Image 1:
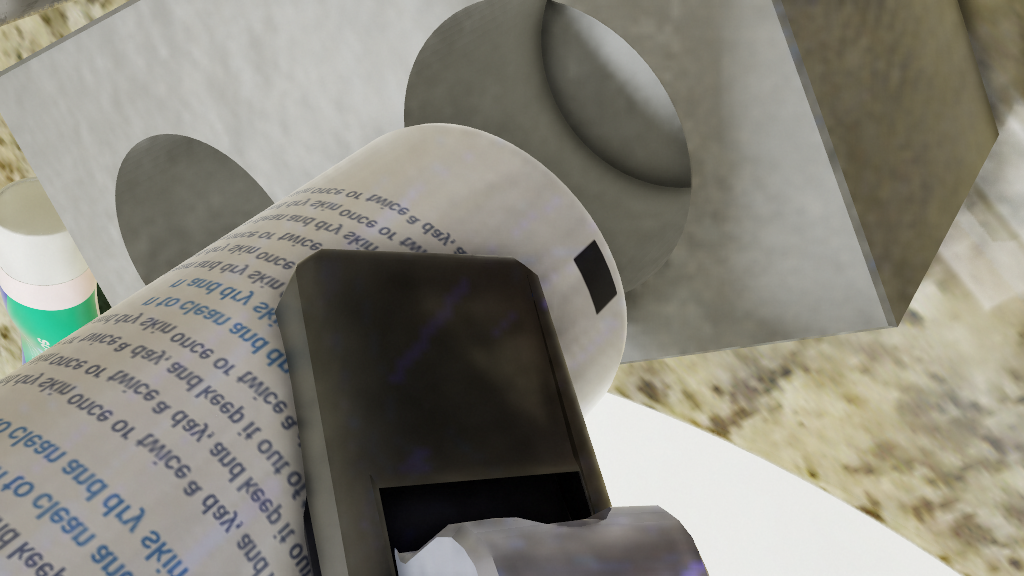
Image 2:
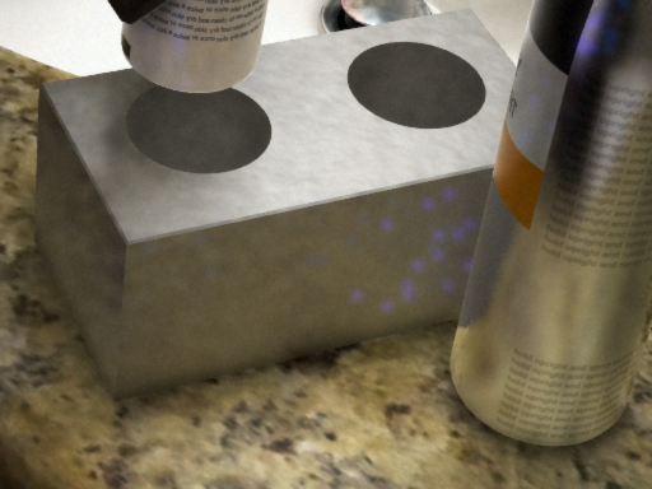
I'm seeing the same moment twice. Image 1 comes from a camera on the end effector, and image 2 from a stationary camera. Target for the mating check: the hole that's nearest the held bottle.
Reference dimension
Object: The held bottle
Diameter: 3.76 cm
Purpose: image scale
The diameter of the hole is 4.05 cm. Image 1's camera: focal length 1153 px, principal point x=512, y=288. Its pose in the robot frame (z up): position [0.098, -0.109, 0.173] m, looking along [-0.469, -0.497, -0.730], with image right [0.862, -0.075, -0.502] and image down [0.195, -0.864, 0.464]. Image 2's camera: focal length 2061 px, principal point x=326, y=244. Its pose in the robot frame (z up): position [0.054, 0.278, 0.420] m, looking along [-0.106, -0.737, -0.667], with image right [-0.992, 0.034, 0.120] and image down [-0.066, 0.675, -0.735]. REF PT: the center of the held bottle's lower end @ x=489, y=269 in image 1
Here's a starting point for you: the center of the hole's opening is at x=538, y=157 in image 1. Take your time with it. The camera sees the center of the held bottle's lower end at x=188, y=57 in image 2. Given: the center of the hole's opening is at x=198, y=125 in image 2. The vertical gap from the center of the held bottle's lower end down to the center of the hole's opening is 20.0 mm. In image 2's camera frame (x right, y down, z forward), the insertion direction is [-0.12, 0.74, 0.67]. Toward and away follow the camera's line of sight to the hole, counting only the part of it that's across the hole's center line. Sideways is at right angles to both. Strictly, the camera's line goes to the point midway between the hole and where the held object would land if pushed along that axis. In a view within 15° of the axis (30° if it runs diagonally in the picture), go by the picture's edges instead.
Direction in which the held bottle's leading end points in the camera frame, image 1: [0.54, -0.48, 0.69]
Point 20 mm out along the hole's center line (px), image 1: x=451, y=226
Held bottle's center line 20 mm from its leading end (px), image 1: x=379, y=364
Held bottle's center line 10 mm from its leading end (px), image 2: x=192, y=27

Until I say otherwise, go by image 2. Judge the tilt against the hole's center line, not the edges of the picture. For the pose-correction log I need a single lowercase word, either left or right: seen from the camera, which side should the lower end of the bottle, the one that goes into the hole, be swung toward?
right
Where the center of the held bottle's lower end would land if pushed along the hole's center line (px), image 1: x=572, y=196

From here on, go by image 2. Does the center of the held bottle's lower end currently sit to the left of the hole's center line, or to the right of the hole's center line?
Left

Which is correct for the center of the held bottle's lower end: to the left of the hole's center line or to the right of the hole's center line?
Left
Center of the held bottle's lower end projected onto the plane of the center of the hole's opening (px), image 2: x=182, y=114

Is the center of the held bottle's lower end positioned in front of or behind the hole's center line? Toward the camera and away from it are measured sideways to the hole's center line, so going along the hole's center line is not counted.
Behind
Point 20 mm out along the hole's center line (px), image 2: x=204, y=68
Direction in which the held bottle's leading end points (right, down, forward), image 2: [-0.16, 0.75, 0.64]

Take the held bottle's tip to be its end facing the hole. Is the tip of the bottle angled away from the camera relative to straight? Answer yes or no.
no
